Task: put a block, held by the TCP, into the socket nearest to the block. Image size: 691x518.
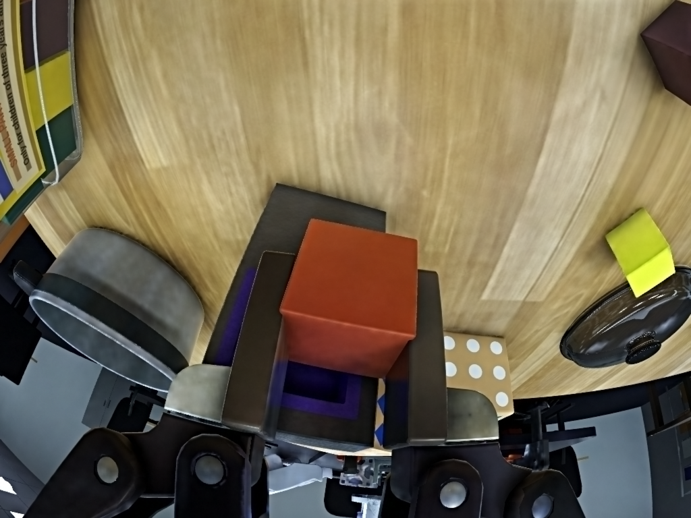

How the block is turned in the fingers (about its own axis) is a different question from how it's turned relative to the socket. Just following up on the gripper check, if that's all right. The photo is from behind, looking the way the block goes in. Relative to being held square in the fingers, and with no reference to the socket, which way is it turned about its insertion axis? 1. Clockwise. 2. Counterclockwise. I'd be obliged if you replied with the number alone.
1
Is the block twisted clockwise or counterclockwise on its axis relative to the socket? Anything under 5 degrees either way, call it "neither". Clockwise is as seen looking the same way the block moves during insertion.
neither
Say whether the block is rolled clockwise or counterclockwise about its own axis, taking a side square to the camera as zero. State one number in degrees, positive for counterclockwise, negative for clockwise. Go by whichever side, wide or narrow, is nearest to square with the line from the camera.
3
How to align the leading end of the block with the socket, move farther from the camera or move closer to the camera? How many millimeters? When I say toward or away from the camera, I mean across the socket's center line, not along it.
7.5 mm closer
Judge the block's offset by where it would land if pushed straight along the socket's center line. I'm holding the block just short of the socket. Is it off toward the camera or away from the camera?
It's off away from the camera.
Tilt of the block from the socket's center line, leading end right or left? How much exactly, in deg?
7 degrees right
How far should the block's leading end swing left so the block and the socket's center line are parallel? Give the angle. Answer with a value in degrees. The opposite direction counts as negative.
7
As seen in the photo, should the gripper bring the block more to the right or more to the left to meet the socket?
It should bring it more to the left.
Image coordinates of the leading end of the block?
[343, 327]
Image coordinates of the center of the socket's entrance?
[296, 338]
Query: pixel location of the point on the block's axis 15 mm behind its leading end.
[351, 297]
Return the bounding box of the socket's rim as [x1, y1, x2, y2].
[224, 279, 356, 404]
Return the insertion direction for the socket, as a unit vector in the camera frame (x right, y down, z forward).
[-0.25, 0.62, 0.74]
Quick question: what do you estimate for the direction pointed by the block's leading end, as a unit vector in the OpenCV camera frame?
[-0.11, 0.64, 0.76]
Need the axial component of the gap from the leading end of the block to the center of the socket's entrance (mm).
2.4
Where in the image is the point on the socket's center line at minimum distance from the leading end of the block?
[297, 334]
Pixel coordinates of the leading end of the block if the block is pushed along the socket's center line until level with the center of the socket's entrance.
[341, 331]
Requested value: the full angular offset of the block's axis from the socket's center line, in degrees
8
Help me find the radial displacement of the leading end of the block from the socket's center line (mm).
12.8
